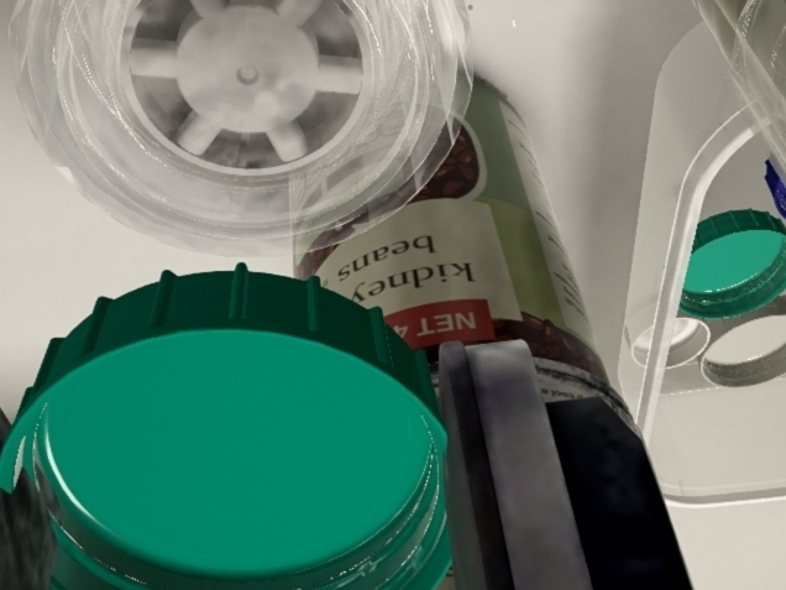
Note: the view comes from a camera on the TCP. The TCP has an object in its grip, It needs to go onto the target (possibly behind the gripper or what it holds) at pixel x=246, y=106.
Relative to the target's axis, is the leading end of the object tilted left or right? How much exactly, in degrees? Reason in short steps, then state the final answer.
Leading end at (240, 436)
10 mm back along its center line: (235, 512)
If it were straight, that would be at (239, 529)
The difference has a component of 3.8 px left
At about 11.53 px/mm, that's 3.8 / 11.53 = 0.3 mm
Its back end leans asin(0.3 / 10) = 2° that way, so its leading end points right
So: Right, 2 degrees
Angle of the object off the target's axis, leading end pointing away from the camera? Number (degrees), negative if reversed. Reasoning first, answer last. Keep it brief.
Leading end at (240, 436)
10 mm back along its center line: (235, 512)
If it were straight, that would be at (239, 529)
The difference has a component of 13.9 px toward the camera
At about 5.82 px/mm, that's 13.9 / 5.82 = 2.4 mm
Its back end leans asin(2.4 / 10) = 14° that way, so its leading end points away from the camera
So: +14
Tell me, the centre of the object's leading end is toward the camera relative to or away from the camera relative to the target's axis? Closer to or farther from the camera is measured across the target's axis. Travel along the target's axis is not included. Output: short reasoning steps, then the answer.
Leading end at (240, 436), target at (246, 106)
Gap along the axis ≈ 28.6 mm
Pushed straight on, it lands at (244, 233)
Its miss has a component of 126.7 px away from the camera
Scale that way ≈ 7.37 px/mm
Offset = 126.7 / 7.37 = 17.2 mm
So: Away
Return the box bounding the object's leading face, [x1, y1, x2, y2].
[28, 253, 444, 574]
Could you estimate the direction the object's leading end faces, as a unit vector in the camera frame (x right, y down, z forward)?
[-0.04, -0.58, 0.81]
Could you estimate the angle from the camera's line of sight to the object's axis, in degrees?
41 degrees
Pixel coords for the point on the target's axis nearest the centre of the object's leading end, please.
(243, 312)
